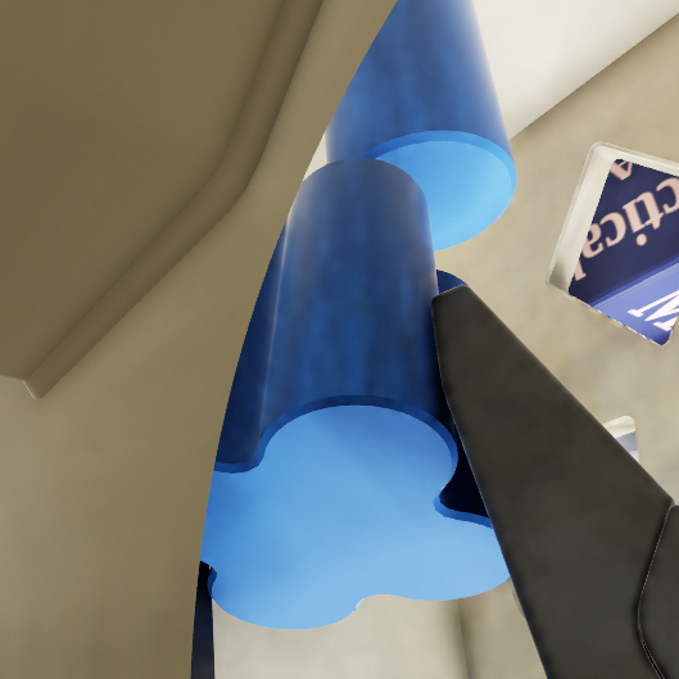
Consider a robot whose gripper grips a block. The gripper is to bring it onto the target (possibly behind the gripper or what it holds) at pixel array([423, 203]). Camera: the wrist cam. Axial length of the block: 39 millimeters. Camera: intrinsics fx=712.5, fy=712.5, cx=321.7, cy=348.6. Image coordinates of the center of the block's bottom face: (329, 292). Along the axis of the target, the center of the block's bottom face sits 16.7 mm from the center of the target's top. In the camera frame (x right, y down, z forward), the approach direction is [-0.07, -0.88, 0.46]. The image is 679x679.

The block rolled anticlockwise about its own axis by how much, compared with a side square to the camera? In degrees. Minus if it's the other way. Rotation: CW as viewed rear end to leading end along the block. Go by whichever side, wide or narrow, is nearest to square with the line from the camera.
31
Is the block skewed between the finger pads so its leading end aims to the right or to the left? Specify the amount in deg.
4° right
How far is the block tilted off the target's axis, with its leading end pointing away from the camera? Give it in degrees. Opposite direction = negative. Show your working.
If it were straight, the block would be seen about 58° from end-on
It's seen about 40° from end-on
Its rear end leans 58 - 40 = 18° nearer to the camera, so its leading end points further from the camera
So: 18
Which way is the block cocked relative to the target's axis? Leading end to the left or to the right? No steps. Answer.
Right
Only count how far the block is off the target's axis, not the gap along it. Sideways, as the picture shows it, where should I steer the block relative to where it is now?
Further right
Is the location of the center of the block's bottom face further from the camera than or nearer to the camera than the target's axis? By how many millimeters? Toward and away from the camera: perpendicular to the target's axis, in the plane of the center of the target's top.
4.6 mm nearer
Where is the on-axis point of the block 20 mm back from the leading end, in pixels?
(323, 398)
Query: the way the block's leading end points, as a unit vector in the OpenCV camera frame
[0.04, -0.70, 0.72]
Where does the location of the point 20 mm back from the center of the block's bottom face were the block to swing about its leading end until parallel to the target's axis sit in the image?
(340, 424)
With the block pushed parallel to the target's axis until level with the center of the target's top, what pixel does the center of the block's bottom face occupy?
(321, 199)
